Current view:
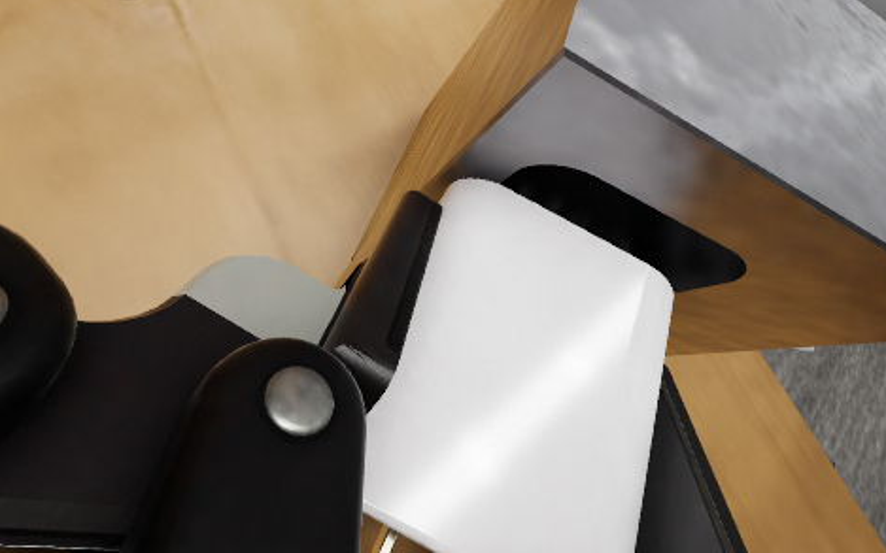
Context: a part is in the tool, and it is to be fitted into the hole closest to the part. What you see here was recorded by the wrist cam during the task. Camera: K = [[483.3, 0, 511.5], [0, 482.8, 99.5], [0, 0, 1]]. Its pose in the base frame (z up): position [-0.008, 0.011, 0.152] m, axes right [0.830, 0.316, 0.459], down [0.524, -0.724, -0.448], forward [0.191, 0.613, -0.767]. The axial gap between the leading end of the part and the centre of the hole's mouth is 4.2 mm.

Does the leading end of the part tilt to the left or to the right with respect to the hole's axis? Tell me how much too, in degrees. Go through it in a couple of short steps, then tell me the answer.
Leading end at [546, 255]
30 mm back along its center line: [477, 443]
If it were straight, that would be at [498, 455]
The difference has a component of 21.6 px to the left
At about 7.23 px/mm, that's 21.6 / 7.23 = 3.0 mm
Its tail end leans asin(3.0 / 30) = 6° that way, so its leading end points to the right
=> right, 6°
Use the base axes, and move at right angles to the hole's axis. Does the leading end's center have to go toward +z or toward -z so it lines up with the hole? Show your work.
Move to the right ≈ 9.9 mm, along [0.86, 0.05, 0.50]
Move further from the camera ≈ -4.2 mm, along [0.50, 0.03, -0.87]
z: 9.9 × 0.5 + -4.2 × -0.87 = 8.6 mm
=> +z
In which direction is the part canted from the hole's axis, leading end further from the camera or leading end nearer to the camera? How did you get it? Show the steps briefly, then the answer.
If it were straight, the part would be seen about 69° from end-on
It's seen about 63° from end-on
Its tail end leans 69 - 63 = 6° nearer to the camera, so its leading end points further from the camera
=> further
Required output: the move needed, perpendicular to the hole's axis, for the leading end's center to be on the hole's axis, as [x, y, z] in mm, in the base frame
[6.5, 0.4, 8.6]
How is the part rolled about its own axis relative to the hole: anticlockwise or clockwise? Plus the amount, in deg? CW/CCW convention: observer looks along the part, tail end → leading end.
anticlockwise, 11°
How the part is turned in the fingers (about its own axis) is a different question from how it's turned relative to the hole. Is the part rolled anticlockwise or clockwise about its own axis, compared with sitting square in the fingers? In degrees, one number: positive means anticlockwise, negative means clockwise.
12
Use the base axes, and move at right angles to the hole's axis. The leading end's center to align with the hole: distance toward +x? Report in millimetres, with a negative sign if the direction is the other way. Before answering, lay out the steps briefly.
Move to the right ≈ 9.9 mm, along [0.86, 0.05, 0.50]
Move further from the camera ≈ -4.2 mm, along [0.50, 0.03, -0.87]
x: 9.9 × 0.86 + -4.2 × 0.5 = 6.4 mm
=> 6.4
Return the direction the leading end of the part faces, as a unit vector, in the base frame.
[0.09, 0.99, -0.05]
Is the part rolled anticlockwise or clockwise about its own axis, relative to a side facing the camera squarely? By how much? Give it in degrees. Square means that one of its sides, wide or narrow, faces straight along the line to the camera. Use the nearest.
clockwise, 12°
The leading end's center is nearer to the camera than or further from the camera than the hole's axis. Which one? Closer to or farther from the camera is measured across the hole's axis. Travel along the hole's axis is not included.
further
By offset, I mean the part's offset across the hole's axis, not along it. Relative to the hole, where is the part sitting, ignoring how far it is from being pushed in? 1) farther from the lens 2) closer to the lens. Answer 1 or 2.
1
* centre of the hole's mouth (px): [608, 237]
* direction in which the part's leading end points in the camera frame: [0.36, -0.65, 0.66]
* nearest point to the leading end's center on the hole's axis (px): [604, 260]
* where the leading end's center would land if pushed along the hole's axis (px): [551, 233]
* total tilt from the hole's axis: 9°
